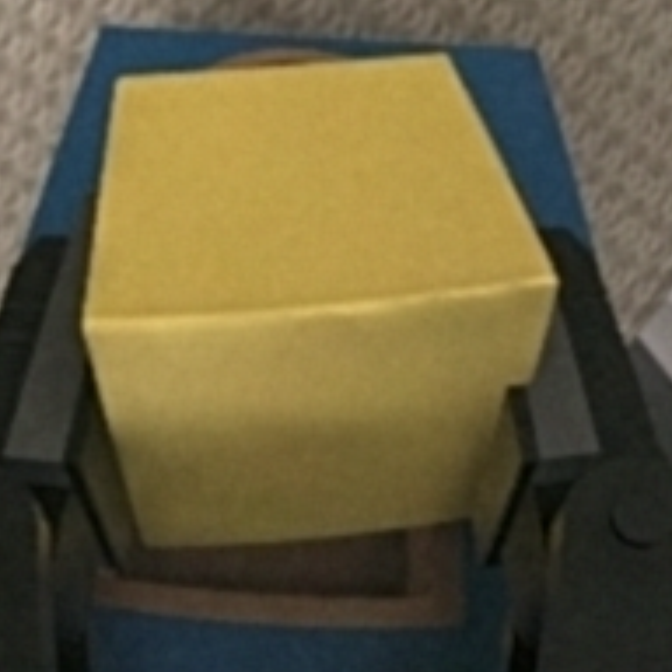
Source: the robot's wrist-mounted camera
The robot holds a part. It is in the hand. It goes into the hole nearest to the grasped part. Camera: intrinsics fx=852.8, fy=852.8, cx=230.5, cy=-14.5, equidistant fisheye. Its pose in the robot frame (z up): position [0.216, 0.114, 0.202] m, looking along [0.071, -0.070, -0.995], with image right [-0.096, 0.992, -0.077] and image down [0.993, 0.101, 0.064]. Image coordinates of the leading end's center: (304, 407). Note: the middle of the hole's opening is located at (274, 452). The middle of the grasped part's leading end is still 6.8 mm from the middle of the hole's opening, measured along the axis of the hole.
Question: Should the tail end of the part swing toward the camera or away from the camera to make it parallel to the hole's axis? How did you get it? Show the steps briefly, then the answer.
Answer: If it were straight, the part would be seen about 29° from end-on
It's seen about 36° from end-on
Its tail end leans 36 - 29 = 7° away from the camera, so its leading end points toward the camera
Final answer: Toward
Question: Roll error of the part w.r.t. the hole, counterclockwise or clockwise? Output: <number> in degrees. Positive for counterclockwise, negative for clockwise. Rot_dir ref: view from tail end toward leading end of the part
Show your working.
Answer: Across its leading end, its midline runs from (147, 416) to (456, 389)
Matched to the hole, that would run from (149, 400) to (459, 404)
So it's rolled about 8° counterclockwise
Final answer: 8
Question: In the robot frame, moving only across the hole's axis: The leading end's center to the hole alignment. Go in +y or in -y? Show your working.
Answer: Move right ≈ -2.7 mm, along [-0.02, 1.00, 0.05]
Move away from the camera ≈ -3.1 mm, along [-0.49, 0.04, -0.87]
y: -2.7 × 1.0 + -3.1 × 0.04 = -2.8 mm
Final answer: -y
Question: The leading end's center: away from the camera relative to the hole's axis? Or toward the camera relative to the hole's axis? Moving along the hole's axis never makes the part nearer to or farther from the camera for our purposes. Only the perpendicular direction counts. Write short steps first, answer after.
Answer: Leading end at (304, 407), hole at (274, 452)
Gap along the axis ≈ 6.8 mm
Pushed straight in, it lands at (300, 432)
Its miss has a component of 22.2 px away from the camera
Scale that way ≈ 7.11 px/mm
Offset = 22.2 / 7.11 = 3.1 mm
Final answer: Away
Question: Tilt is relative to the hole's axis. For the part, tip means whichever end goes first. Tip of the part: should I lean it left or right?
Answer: Left.
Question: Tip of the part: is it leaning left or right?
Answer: Right.
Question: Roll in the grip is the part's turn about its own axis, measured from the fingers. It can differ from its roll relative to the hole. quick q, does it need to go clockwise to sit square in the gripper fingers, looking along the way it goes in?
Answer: yes
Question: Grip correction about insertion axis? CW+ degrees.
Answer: +6°
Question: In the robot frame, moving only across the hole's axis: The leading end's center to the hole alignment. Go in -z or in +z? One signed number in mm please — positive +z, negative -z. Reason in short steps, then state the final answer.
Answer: Move right ≈ -2.7 mm, along [-0.02, 1.00, 0.05]
Move away from the camera ≈ -3.1 mm, along [-0.49, 0.04, -0.87]
z: -2.7 × 0.05 + -3.1 × -0.87 = 2.6 mm
Final answer: 2.6
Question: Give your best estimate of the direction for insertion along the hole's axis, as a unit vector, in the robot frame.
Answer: [0.87, 0.04, -0.49]
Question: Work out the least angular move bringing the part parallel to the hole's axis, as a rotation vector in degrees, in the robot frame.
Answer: [-2, 8, -4]
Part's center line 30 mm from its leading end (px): (303, 216)
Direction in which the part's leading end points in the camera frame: [0.06, 0.90, 0.43]
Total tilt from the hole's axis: 9°
